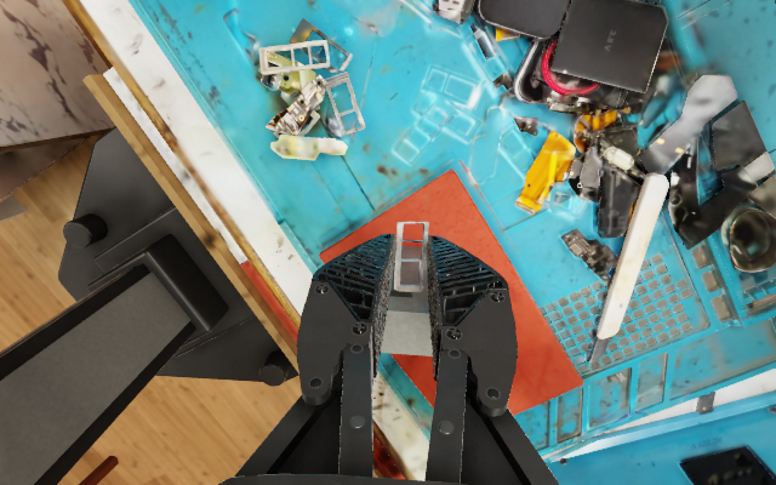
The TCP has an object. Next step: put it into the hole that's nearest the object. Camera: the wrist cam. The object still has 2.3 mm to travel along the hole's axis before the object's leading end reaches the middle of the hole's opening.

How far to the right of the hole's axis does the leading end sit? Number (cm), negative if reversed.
+0.68
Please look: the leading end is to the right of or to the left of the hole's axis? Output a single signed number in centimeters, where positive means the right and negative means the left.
+0.68
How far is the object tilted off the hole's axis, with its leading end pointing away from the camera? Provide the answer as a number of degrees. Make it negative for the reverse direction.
+4
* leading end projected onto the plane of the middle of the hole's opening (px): (407,295)
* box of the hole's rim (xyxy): [375, 289, 413, 297]
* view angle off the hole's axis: 63°
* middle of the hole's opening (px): (394,293)
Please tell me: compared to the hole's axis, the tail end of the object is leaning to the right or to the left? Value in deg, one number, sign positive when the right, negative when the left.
-1
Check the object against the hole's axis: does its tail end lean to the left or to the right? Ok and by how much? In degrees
1° left
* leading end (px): (408,290)
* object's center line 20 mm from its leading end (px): (410,254)
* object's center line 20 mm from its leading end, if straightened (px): (411,253)
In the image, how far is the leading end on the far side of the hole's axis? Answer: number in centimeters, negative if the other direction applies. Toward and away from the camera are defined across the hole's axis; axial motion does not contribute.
-0.07
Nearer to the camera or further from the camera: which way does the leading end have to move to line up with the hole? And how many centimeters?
0.07 cm further
